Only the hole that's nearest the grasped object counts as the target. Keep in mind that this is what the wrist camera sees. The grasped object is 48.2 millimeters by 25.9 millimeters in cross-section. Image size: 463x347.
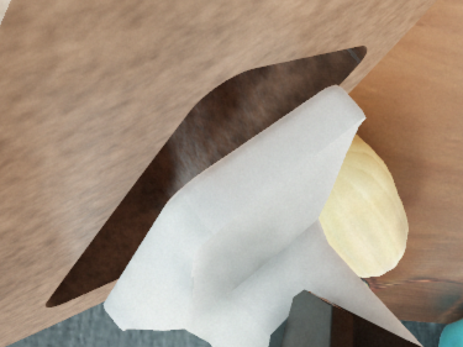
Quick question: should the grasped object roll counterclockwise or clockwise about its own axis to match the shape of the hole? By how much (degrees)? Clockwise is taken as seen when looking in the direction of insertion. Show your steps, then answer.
Across its leading end, its midline runs from (122, 267) to (268, 163)
Matched to the hole, that would run from (132, 255) to (255, 176)
So it's rolled about 18° counterclockwise
Answer: clockwise, 18 degrees
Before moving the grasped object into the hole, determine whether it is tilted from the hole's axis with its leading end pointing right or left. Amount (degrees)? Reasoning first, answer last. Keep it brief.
Leading end at (200, 212)
10 mm back along its center line: (251, 272)
If it were straight, that would be at (246, 275)
The difference has a component of 5.7 px right
At about 7.88 px/mm, that's 5.7 / 7.88 = 0.7 mm
Its rear end leans asin(0.7 / 10) = 4° that way, so its leading end points left
Answer: left, 4 degrees
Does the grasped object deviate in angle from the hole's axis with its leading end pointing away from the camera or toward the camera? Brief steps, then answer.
If it were straight, the grasped object would be seen about 78° from end-on
It's seen about 84° from end-on
Its rear end leans 84 - 78 = 6° away from the camera, so its leading end points toward the camera
Answer: toward
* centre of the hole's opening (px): (193, 192)
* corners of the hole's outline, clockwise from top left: (216, 76), (380, 41), (183, 248), (37, 315)
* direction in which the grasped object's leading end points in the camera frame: [-0.65, -0.74, 0.19]
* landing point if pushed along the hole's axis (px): (189, 195)
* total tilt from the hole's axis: 7 degrees
